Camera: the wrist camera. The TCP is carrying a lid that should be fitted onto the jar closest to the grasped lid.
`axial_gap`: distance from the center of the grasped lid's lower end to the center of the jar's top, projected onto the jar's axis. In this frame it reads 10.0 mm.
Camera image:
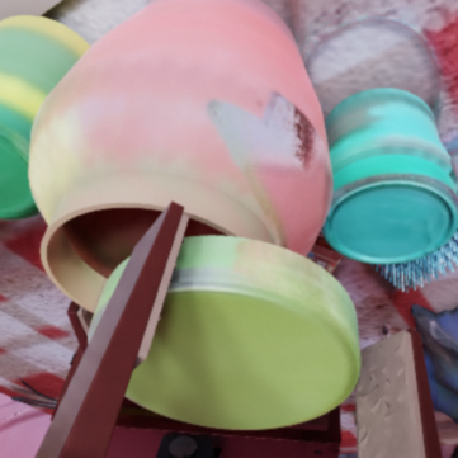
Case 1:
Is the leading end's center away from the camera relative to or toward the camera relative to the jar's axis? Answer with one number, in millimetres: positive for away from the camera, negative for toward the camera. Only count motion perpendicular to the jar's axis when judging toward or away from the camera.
2.9
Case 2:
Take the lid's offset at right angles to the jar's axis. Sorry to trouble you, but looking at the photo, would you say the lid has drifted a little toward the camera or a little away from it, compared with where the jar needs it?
away
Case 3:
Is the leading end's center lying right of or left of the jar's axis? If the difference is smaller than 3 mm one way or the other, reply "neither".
right
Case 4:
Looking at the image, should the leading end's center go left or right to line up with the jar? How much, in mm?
left, 26.0 mm
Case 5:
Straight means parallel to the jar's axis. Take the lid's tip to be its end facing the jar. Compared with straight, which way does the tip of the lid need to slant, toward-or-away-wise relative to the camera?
Toward the camera
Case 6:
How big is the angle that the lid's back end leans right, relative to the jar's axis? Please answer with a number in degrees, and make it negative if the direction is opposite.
0
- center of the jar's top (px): (157, 281)
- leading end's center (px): (228, 325)
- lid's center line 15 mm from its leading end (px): (222, 366)
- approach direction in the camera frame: [0.09, -0.73, 0.68]
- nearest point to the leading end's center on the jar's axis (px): (151, 307)
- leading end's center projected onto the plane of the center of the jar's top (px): (232, 299)
